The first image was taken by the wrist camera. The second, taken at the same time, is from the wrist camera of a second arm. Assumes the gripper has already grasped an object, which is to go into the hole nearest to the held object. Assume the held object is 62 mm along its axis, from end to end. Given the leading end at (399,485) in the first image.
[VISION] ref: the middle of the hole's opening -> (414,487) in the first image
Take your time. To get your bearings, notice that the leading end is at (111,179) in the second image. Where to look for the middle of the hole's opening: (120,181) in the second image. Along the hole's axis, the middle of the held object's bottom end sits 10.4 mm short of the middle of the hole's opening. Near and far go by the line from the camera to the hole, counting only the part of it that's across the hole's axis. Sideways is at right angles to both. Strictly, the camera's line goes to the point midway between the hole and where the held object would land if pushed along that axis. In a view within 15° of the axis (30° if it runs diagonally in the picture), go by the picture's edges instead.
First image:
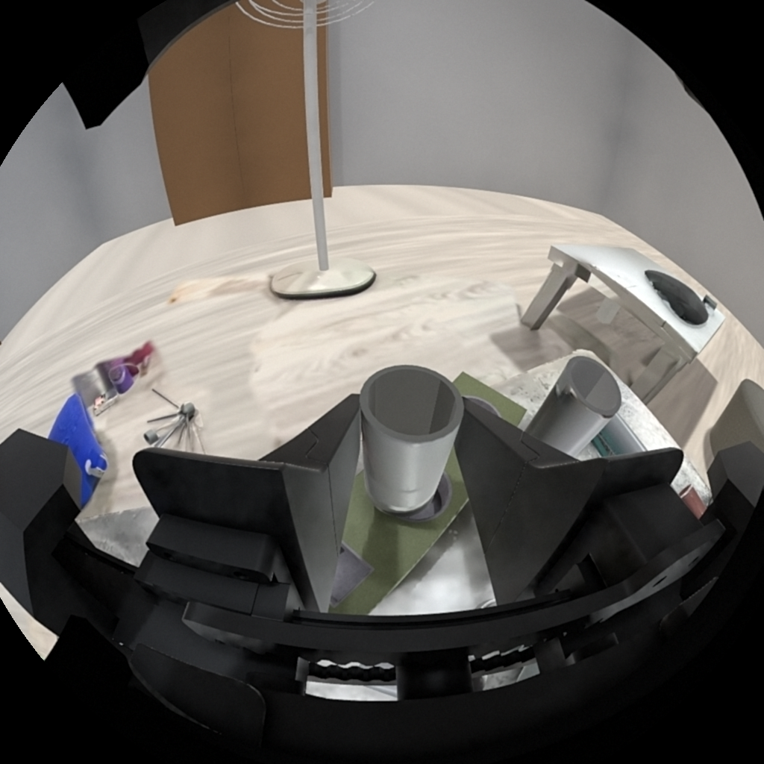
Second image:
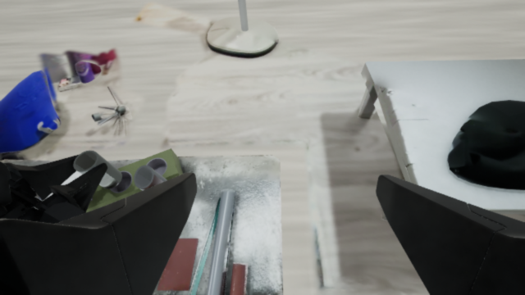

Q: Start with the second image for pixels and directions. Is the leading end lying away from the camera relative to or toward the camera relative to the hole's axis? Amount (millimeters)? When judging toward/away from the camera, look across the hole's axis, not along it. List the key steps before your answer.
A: The second image: leading end at (111,179), hole at (120,181)
The first image: leading end at (399,485), hole at (414,487)
Let g be the gap along the axis, d the offset away from the second image's camera, and s the offset downward in the second image
s ≈ 4.0 mm
In the second image it looks 13.0 mm out along the axis: 0.64 g + 0.77 d - 0.01 s = 13.0
In the first image it looks -7.4 mm across the axis (right is positive): -0.98 d + 0.19 s = -7.4
Solving: g = 10.4 mm, d = 8.3 mm
Answer: Away, 8.3 mm
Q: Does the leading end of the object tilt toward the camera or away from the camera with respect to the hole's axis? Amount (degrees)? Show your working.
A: If it were straight, the object would be seen about 41° from end-on
It's seen about 41° from end-on
Its tail end leans 41 - 41 = 0°
Answer: 0°
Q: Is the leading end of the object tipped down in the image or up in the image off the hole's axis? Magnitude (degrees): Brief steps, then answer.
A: Leading end at (111,179)
50 mm back along its center line: (91,164)
If it were straight, that would be at (90,165)
The difference has a component of 1.6 px up in the image
At about 0.78 px/mm, that's 1.6 / 0.78 = 2.1 mm
Its tail end leans asin(2.1 / 50) = 2° that way, so its leading end points down in the image
Answer: Down, 2°
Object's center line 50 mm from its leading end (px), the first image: (408,422)
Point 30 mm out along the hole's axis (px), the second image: (109,174)
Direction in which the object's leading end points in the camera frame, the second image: [0.01, 0.53, 0.85]
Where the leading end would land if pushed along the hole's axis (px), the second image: (115,181)
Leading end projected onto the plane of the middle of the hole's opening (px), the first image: (398,493)
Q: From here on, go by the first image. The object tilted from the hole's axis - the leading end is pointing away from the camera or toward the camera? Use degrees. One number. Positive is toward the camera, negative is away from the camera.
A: +2
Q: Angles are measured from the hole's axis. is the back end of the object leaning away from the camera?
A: yes
